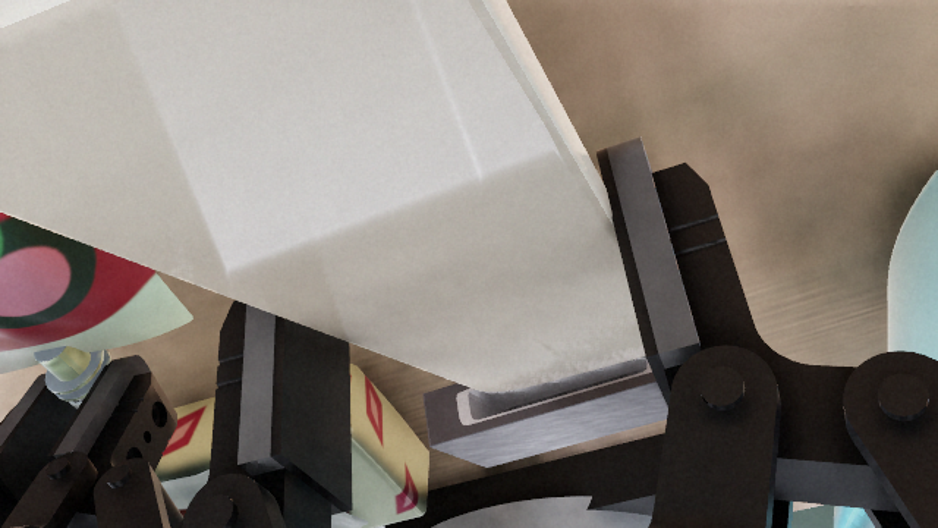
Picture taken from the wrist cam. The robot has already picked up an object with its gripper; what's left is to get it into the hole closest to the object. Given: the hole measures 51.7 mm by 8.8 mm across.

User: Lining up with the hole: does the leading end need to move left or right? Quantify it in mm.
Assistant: 14.0 mm left

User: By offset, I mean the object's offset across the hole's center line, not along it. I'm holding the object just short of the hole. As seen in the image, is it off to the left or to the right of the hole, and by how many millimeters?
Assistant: To the right, 14.0 mm

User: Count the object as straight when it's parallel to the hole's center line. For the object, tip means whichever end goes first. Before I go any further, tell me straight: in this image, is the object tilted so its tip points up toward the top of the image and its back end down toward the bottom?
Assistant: Yes

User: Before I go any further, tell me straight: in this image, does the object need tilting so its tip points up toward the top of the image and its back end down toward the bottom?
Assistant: No

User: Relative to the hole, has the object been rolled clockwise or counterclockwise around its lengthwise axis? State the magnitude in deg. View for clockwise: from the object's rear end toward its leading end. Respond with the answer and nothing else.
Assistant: 0°

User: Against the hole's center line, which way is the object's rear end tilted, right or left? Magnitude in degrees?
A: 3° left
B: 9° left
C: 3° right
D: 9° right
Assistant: D

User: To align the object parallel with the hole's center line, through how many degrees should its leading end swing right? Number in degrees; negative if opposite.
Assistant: 9
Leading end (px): (582, 359)
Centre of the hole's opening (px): (554, 381)
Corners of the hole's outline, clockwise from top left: (467, 391), (641, 338), (649, 370), (471, 421)
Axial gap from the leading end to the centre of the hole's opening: 16.3 mm
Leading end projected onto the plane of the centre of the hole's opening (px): (603, 374)
